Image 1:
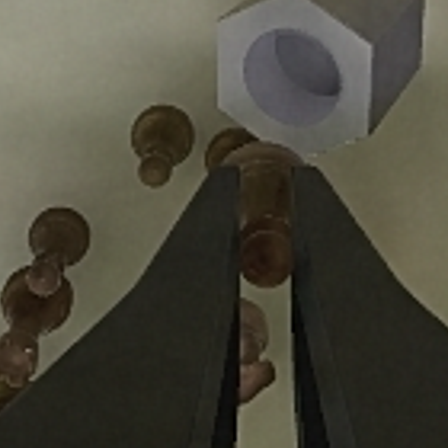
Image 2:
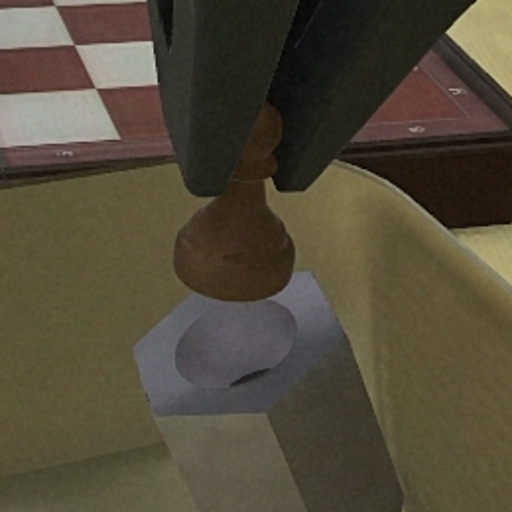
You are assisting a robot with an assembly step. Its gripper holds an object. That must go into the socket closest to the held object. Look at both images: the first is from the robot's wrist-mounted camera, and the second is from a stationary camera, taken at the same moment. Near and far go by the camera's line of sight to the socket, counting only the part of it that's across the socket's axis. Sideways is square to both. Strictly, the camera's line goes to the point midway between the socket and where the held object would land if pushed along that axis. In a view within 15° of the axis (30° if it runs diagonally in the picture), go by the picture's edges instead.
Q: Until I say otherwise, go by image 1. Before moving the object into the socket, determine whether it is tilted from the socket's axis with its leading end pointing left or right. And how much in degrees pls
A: Left, 19 degrees
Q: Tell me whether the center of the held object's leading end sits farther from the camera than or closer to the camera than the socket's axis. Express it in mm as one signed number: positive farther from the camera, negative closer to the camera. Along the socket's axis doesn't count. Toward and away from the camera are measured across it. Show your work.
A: Image 1: leading end at (264, 184), socket at (291, 78)
Image 2: leading end at (232, 270), socket at (234, 341)
Let g be the gap along the axis, d the offset away from image 1's camera, and s the offset to the right in image 1
s ≈ 7.4 mm
In image 1 it looks 12.6 mm out along the axis: 0.52 g + 0.85 d - 0.04 s = 12.6
In image 2 it looks 7.3 mm out along the axis: 0.78 g - 0.5 d - 0.38 s = 7.3
Solving: g = 16.3 mm, d = 5.2 mm
Answer: 5.2
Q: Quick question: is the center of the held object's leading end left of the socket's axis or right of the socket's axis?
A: Right
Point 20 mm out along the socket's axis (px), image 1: (233, 134)
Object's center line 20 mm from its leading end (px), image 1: (264, 272)
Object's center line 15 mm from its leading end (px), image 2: (245, 148)
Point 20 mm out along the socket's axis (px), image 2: (180, 214)
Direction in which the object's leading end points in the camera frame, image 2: [-0.06, 0.80, 0.60]
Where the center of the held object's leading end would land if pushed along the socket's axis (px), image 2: (275, 375)
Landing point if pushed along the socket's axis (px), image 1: (307, 133)
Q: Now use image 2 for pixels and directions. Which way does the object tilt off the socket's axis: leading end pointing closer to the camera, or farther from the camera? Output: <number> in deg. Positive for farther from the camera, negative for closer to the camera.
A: 0
